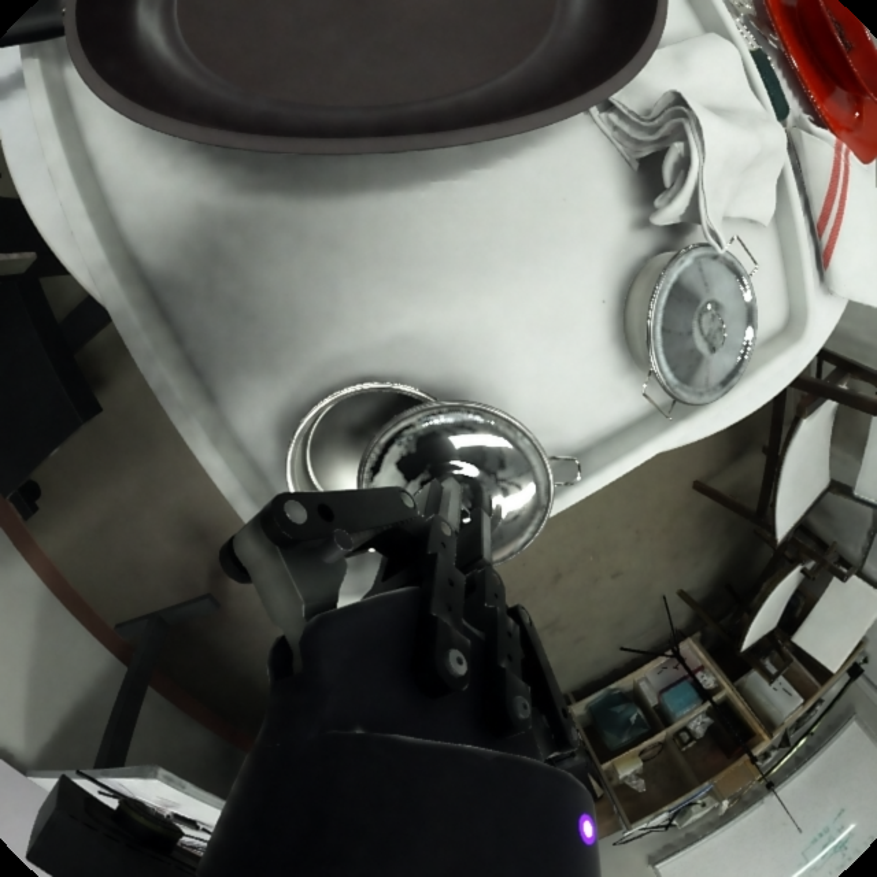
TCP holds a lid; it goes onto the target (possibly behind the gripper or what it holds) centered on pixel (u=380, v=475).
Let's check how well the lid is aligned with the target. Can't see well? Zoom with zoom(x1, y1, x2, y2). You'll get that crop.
zoom(130, 210, 650, 730)
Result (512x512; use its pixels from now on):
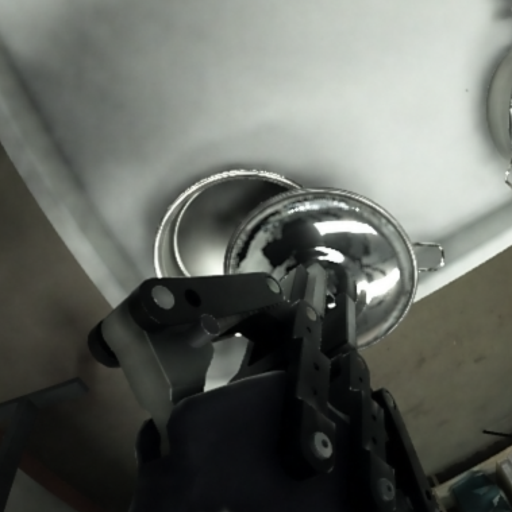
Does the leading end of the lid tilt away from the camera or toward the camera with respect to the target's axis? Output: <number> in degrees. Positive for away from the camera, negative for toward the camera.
4.1
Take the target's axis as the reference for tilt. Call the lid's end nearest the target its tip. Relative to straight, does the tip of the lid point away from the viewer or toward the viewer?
away
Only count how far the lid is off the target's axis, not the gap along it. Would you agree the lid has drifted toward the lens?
No
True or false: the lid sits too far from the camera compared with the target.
True
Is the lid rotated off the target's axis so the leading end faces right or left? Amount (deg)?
15.0° right
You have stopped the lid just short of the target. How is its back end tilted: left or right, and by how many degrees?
Left, 15.0°
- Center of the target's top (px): [246, 261]
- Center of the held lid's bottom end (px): [319, 280]
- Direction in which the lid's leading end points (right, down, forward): [0.08, -0.37, 0.92]
